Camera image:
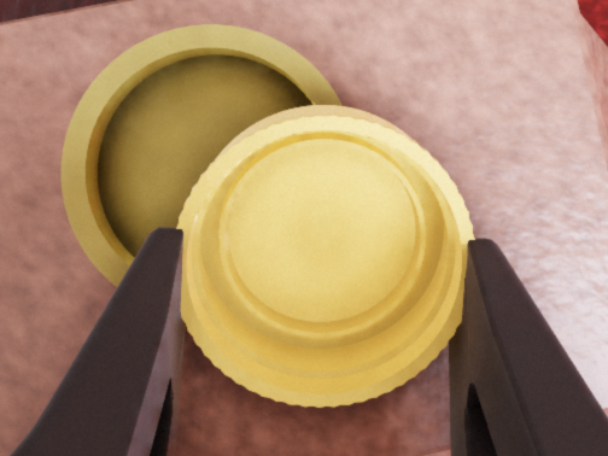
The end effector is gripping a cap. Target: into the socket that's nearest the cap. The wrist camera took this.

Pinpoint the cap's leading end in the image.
[322, 229]

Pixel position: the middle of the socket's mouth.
[210, 169]

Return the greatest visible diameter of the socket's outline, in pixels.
249 px

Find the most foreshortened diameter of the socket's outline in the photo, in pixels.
244 px

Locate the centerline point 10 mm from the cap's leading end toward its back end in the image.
[325, 256]

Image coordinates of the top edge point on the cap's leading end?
[324, 102]

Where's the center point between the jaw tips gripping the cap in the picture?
[323, 268]

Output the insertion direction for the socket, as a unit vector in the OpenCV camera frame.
[-0.08, 0.08, 0.99]

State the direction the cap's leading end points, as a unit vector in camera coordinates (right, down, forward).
[-0.11, -0.17, 0.98]

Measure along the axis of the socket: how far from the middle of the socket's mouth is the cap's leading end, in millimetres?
Hard to tell from nearly end-on: about 9 to 25 mm. A side view would settle it.

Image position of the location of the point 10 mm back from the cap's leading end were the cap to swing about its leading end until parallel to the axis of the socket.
[322, 232]

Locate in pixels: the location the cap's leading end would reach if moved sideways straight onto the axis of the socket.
[194, 167]

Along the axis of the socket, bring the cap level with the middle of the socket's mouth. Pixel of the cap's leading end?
[322, 224]

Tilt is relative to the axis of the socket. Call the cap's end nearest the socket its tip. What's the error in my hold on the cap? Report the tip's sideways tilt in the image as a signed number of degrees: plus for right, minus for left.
-1.8°

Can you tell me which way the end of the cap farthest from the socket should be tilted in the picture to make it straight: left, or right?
Left

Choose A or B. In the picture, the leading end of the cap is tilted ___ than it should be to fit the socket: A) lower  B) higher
B

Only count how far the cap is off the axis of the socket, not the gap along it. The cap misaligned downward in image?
Yes

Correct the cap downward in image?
No

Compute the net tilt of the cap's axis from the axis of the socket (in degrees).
14.6°
